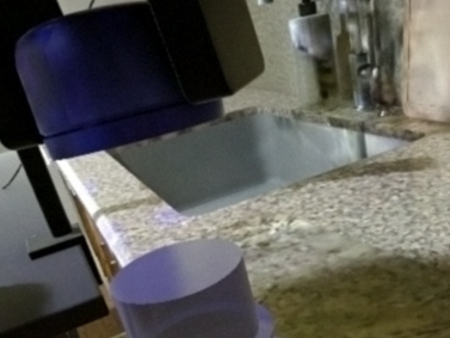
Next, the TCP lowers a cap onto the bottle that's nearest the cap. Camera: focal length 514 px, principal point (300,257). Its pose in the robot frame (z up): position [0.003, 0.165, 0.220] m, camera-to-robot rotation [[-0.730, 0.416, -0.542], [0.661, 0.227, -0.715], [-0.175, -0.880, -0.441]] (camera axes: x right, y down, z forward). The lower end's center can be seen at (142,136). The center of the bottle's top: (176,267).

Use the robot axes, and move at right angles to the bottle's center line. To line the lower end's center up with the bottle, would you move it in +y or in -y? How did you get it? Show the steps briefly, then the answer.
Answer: Move right ≈ -1.3 mm, along [-0.92, 0.39, 0.00]
Move away from the camera ≈ -2.0 mm, along [-0.39, -0.92, 0.00]
y: -1.3 × 0.39 + -2.0 × -0.92 = 1.3 mm
So: +y

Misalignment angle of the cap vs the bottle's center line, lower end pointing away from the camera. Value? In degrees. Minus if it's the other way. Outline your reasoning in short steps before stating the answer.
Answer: If it were straight, the cap would be seen about 80° from end-on
It's seen about 88° from end-on
Its back end leans 88 - 80 = 8° away from the camera, so its lower end points towards the camera
So: -8

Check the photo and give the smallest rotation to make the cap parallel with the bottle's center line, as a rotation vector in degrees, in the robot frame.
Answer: [-7, 2, 0]

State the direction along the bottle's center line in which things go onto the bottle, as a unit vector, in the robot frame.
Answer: [0.00, 0.00, -1.00]

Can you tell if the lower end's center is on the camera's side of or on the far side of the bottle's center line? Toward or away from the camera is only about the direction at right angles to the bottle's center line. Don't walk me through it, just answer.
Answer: far side

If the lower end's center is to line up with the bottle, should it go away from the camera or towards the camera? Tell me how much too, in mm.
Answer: 2.0 mm towards

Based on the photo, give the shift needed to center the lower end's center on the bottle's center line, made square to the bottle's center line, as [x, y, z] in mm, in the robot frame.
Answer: [2.0, 1.4, 0.0]
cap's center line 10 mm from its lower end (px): (122,78)
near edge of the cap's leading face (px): (143,140)
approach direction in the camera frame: [0.17, 0.88, 0.44]
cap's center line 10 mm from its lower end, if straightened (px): (123,78)
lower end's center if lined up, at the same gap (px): (135,140)
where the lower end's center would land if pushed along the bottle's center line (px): (181,261)
